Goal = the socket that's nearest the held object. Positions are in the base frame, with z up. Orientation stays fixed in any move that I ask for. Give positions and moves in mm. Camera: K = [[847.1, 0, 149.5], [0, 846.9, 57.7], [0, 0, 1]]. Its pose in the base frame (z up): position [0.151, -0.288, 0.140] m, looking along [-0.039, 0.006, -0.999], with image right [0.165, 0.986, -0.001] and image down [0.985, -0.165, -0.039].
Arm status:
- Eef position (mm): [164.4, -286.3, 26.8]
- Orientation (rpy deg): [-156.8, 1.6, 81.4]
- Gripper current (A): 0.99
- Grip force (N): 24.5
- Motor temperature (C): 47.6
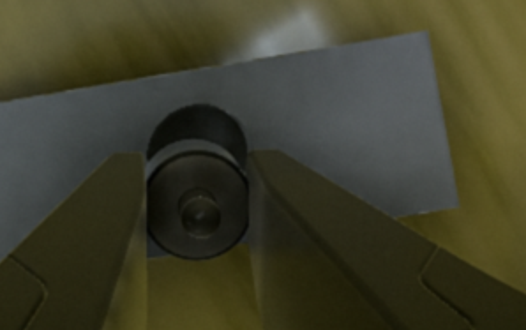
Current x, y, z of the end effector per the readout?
[164.4, -286.3, 26.8]
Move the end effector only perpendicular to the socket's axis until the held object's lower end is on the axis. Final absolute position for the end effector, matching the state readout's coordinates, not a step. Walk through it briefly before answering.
Now at [164.4, -286.3, 26.8]
Move by [-3.9, 2.0, 0.0]
x: 164.4 - 3.9 = 160.5
y: -286.3 + 2.0 = -284.3
z: 26.8 + 0.0 = 26.8
Final answer: [160.5, -284.3, 26.8]
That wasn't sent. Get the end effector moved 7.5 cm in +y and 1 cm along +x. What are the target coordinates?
[174.4, -211.3, 26.8]
